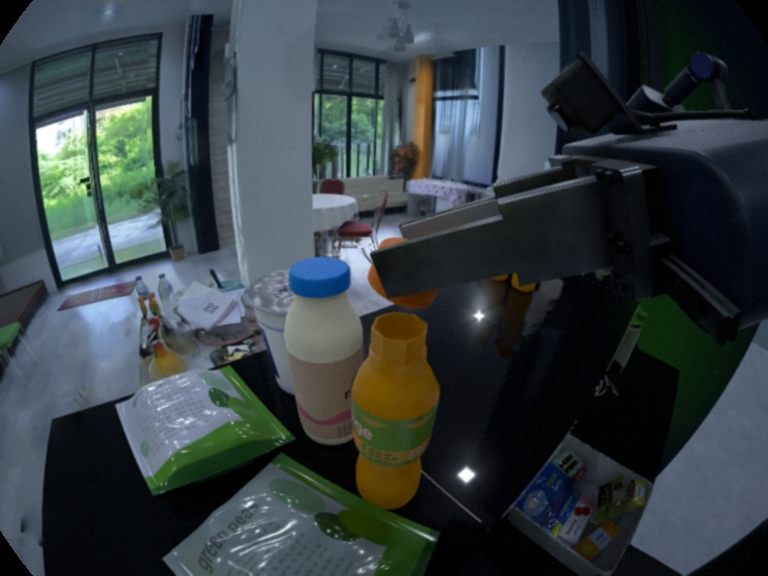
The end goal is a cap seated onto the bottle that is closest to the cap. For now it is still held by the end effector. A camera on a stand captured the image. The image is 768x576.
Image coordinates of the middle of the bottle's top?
[399, 326]
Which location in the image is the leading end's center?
[400, 287]
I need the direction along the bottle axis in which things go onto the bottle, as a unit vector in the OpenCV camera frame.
[-0.03, 0.90, 0.44]
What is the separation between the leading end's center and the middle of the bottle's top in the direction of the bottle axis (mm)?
16.9
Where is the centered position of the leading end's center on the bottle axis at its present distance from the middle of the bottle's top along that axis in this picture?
[401, 293]
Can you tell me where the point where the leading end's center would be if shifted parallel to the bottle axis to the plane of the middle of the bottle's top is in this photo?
[398, 318]
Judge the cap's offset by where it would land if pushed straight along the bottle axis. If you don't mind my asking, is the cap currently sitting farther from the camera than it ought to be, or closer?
farther
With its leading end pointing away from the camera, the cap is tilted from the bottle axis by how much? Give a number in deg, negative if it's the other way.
5
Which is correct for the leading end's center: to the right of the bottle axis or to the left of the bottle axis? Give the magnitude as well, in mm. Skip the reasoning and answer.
0.9 mm left
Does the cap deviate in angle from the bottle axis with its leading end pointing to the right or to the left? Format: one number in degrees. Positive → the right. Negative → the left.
-19
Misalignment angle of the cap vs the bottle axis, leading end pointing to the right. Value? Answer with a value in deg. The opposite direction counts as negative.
-19
